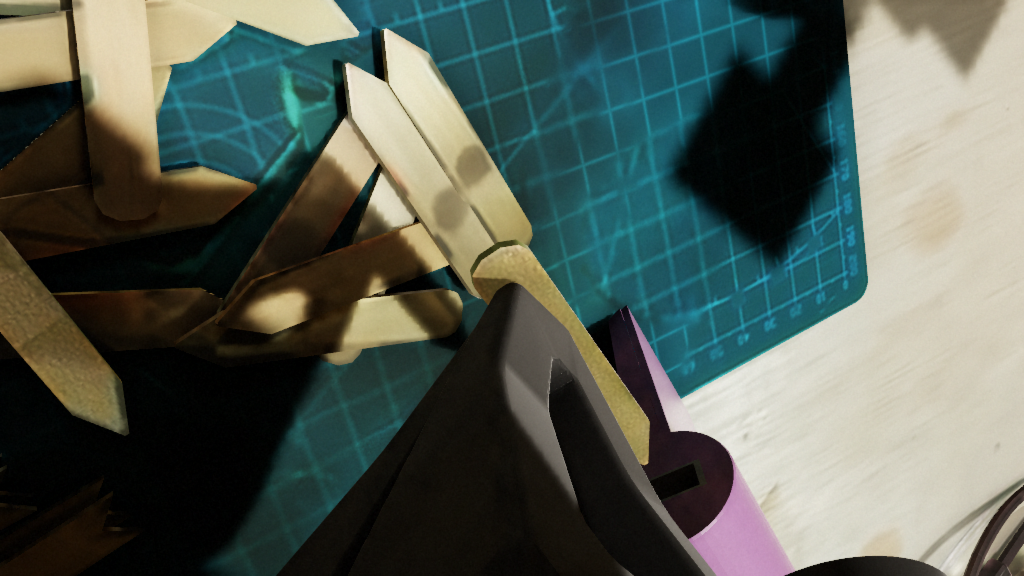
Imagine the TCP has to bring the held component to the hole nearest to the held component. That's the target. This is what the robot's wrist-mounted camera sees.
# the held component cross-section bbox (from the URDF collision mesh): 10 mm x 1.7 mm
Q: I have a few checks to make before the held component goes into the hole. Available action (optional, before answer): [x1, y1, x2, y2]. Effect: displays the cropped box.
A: [590, 400, 750, 560]
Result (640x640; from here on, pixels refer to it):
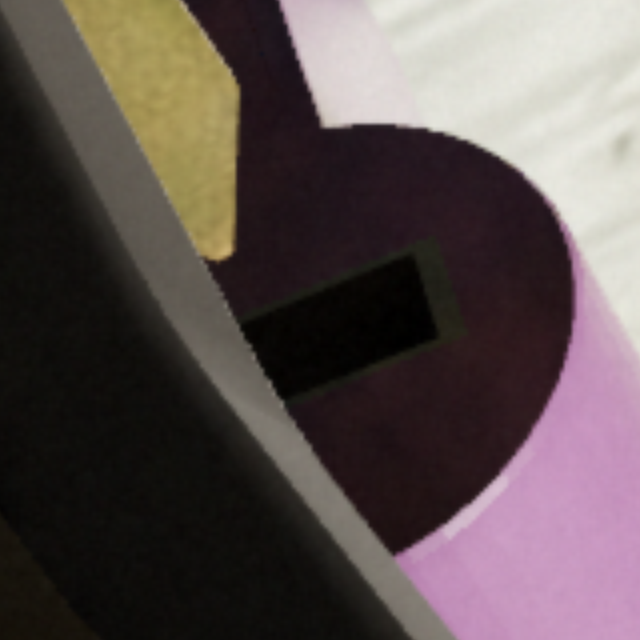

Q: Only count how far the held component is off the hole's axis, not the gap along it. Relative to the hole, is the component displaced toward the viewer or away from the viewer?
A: Toward the viewer

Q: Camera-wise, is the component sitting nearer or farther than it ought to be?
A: nearer

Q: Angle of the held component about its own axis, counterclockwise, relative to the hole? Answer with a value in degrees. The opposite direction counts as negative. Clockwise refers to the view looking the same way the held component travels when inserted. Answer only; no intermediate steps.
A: +11

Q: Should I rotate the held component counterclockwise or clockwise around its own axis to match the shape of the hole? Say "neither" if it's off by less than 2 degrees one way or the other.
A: clockwise

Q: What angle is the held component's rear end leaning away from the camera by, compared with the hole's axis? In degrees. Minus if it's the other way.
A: -7

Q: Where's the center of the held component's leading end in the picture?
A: (218, 244)

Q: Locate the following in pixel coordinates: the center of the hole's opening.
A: (291, 349)

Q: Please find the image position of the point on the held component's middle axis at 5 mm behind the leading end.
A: (174, 184)

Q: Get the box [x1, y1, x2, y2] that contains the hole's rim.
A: [150, 252, 439, 448]

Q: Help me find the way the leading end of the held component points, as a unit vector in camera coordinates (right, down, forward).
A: [0.49, 0.66, 0.57]

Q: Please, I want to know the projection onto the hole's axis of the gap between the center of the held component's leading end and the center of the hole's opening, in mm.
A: 10.0

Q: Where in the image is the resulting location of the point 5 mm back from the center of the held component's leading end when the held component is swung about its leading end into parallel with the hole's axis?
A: (173, 173)

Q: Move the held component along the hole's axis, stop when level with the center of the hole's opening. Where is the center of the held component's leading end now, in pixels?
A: (304, 378)
